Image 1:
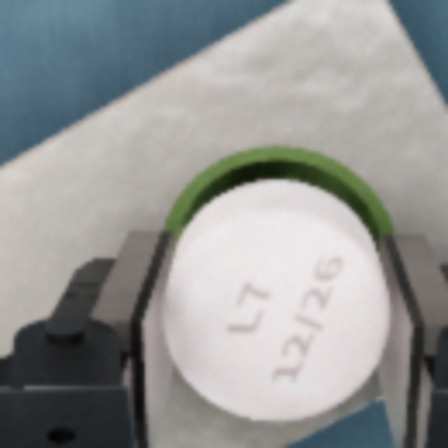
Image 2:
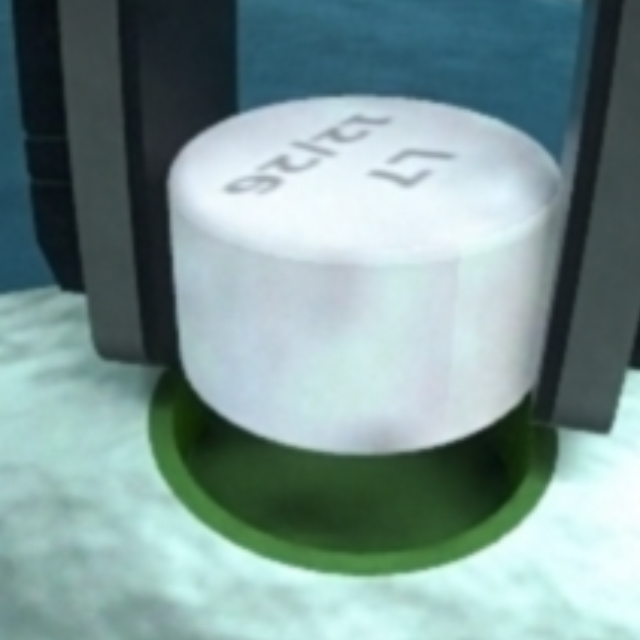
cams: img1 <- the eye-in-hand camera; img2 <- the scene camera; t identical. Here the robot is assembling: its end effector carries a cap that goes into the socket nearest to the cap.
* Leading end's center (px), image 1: (276, 281)
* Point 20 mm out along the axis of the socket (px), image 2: (372, 227)
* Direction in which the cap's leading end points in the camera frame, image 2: [-0.02, 0.80, 0.60]
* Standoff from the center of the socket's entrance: 8.5 mm
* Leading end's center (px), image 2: (361, 336)
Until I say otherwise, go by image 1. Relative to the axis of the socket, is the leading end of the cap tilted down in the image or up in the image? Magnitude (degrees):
Up, 3°
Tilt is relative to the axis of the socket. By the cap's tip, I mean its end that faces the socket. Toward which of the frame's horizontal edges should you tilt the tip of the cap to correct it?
Toward the bottom edge
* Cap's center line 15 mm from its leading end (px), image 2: (363, 182)
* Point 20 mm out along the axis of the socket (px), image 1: (270, 299)
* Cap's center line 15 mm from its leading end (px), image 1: (277, 313)
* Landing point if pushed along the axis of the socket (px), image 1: (279, 267)
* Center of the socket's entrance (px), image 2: (355, 409)
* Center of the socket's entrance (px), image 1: (278, 265)
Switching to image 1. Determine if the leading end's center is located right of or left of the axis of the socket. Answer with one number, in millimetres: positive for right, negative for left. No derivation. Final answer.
+0.1
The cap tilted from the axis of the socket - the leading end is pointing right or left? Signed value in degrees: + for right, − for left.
-4
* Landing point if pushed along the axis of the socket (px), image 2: (354, 407)
